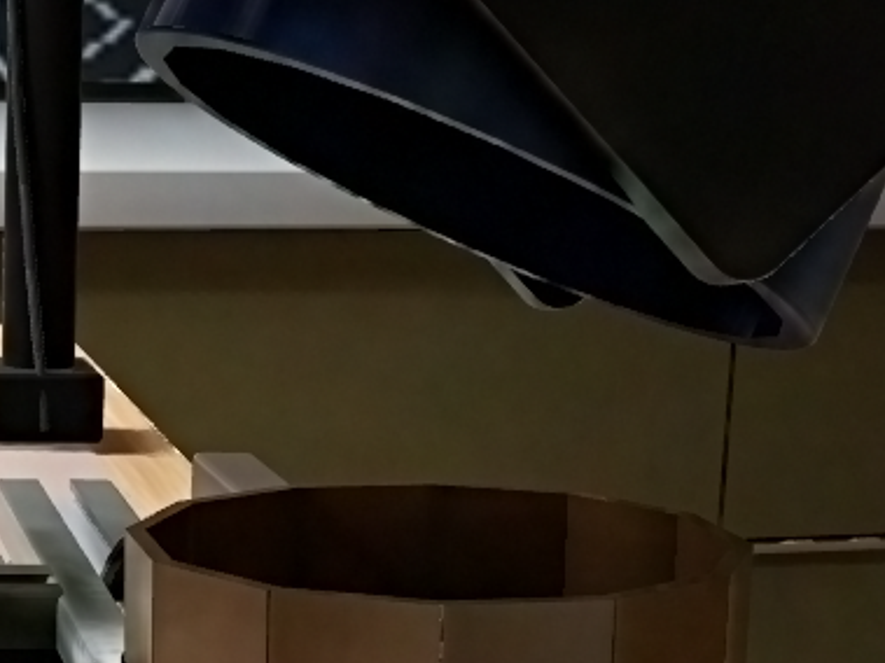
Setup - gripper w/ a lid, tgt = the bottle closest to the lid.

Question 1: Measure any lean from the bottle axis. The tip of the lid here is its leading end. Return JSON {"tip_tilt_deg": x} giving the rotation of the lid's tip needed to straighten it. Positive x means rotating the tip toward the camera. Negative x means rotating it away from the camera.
{"tip_tilt_deg": -13}
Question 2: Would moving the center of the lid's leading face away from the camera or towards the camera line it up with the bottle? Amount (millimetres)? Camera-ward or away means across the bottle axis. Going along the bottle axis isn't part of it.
away, 2.2 mm
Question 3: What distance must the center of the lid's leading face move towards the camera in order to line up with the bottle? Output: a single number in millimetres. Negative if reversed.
-2.2
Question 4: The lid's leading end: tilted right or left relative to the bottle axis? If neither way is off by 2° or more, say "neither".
left
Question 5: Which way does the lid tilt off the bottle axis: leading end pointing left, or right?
left
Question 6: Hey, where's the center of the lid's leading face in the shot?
(469, 197)
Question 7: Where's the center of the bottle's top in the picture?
(437, 532)
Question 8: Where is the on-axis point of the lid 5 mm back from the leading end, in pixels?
(500, 130)
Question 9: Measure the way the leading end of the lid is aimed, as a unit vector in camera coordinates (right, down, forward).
[-0.41, 0.91, 0.06]
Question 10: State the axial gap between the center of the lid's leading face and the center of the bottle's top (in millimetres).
23.9 mm
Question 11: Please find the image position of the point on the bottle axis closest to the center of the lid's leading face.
(454, 194)
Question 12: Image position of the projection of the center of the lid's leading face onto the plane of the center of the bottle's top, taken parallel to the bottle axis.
(452, 539)
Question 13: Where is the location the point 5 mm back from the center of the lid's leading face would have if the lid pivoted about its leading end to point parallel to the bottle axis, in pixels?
(473, 123)
